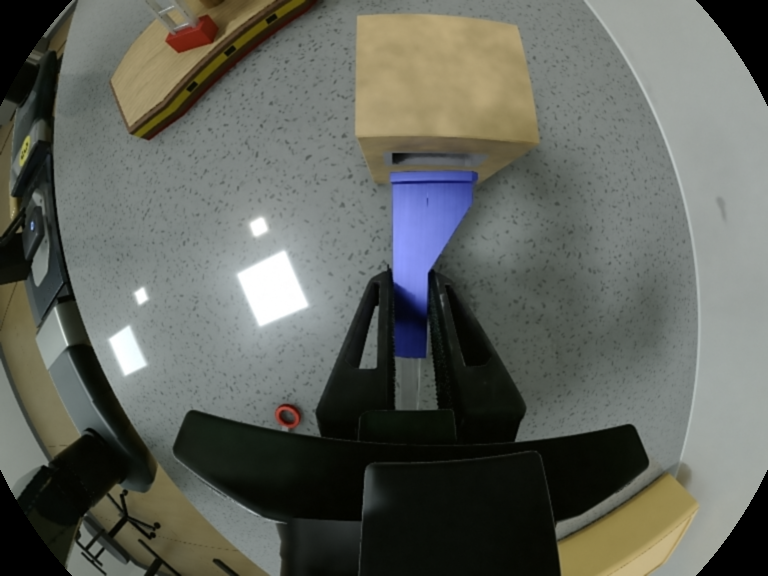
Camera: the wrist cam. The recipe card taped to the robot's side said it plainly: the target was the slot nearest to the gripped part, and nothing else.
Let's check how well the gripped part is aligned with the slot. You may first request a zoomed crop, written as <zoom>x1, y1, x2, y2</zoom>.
<zoom>240, 130, 600, 490</zoom>
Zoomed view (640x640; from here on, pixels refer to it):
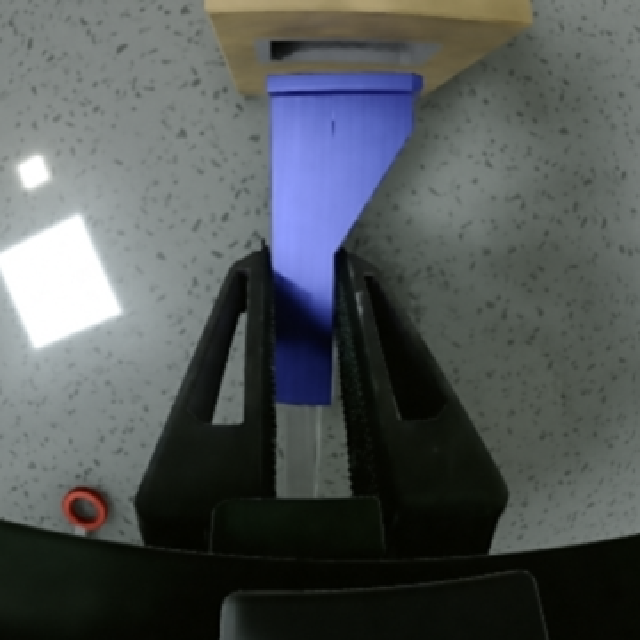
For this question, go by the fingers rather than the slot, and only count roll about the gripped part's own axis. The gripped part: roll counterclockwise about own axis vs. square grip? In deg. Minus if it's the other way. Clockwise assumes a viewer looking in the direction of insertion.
+11
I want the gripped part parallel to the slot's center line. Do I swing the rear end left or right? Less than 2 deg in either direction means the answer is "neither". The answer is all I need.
neither
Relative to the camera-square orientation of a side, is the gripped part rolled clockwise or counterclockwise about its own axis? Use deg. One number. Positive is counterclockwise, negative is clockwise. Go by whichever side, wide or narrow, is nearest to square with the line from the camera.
+3
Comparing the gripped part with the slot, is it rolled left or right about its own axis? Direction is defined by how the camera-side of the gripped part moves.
Left
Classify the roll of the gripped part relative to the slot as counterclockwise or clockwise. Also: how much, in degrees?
11 deg counterclockwise
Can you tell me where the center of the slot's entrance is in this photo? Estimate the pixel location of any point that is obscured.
[346, 52]
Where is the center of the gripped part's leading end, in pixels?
[346, 80]
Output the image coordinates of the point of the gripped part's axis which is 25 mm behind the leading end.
[347, 191]
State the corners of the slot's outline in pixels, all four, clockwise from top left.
[269, 41], [429, 45], [410, 63], [270, 61]
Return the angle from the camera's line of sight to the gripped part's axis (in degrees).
77
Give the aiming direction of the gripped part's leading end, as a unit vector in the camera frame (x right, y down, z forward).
[-0.01, -0.99, -0.16]
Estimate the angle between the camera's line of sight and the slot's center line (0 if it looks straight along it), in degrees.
74
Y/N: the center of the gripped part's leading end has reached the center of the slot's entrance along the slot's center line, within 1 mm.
No
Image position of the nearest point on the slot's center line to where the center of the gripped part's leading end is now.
[347, 80]
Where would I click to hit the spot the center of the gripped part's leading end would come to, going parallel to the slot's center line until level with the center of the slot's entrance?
[345, 51]
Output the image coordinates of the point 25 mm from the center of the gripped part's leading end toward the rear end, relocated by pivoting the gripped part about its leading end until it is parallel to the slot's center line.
[348, 191]
